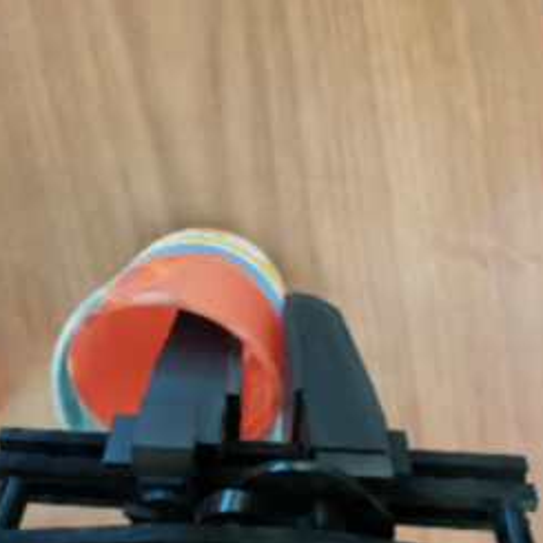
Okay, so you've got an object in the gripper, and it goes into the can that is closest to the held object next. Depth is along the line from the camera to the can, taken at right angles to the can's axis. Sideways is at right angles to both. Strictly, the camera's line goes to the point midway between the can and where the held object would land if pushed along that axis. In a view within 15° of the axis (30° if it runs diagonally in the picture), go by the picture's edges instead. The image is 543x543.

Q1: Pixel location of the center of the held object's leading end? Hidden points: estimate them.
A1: (206, 296)
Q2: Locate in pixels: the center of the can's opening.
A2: (169, 390)
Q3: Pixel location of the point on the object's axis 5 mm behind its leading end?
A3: (201, 309)
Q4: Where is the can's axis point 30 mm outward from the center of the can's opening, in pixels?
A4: (148, 437)
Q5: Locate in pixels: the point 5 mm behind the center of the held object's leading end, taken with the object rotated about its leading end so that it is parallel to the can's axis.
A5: (204, 301)
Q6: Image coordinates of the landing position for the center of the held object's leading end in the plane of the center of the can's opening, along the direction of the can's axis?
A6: (210, 289)
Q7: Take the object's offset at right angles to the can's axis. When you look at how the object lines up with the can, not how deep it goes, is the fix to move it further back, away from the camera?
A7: Yes
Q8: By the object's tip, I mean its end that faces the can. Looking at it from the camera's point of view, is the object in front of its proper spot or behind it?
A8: front
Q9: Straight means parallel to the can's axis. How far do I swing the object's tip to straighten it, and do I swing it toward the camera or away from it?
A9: 24.7°, away from the camera
